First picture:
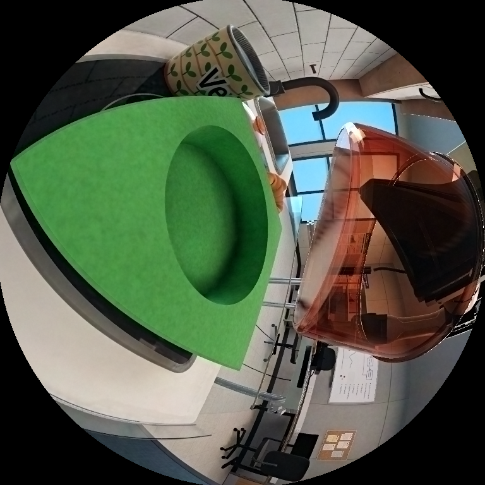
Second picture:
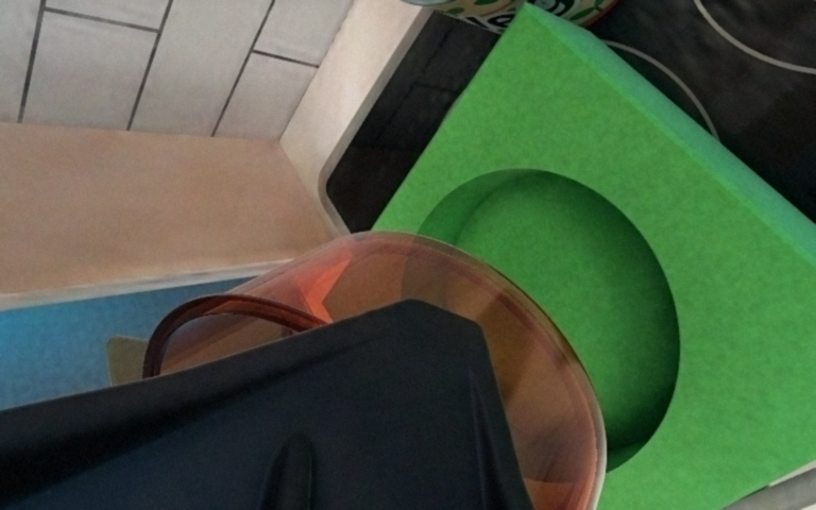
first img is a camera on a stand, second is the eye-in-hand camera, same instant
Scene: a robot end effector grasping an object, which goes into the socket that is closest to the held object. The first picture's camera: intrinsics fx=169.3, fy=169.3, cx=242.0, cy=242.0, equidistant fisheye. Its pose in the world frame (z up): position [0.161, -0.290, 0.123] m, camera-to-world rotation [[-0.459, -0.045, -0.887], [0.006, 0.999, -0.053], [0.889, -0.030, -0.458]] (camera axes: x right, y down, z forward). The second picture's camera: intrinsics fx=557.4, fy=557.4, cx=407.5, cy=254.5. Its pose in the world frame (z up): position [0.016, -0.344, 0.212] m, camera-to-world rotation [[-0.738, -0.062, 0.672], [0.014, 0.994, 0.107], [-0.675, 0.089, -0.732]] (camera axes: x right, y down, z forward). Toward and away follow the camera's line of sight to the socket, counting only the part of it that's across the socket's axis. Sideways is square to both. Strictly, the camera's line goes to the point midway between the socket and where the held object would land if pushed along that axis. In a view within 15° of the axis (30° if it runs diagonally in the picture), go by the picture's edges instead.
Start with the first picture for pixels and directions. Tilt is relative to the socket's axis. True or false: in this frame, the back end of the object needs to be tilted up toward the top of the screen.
True
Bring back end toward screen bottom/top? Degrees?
Toward screen top, 18°
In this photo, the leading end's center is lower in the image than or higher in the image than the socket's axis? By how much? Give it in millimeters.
lower, 9 mm
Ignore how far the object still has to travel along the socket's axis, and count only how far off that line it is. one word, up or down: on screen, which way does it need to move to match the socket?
up
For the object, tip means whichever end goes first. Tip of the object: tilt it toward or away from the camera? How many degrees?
Away, 5°
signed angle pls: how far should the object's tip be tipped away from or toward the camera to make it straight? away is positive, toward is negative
+5°
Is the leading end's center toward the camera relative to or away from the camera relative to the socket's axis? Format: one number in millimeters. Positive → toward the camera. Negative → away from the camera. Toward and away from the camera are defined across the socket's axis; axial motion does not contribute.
2
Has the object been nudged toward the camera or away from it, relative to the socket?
Toward it
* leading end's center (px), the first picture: (321, 226)
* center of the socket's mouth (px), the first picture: (238, 212)
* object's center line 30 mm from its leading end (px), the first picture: (386, 247)
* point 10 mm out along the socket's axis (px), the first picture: (258, 209)
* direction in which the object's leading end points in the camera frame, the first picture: [-0.91, -0.27, 0.32]
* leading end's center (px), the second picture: (424, 395)
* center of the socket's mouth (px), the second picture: (513, 325)
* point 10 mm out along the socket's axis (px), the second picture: (492, 333)
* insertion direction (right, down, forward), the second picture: [0.68, -0.09, 0.73]
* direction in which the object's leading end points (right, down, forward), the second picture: [0.53, -0.38, 0.76]
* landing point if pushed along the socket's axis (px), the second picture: (512, 358)
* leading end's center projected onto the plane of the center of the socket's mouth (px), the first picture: (238, 231)
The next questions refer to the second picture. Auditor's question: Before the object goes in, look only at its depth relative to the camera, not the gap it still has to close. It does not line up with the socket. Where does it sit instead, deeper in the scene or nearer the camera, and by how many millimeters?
Deeper in the scene, 4 mm
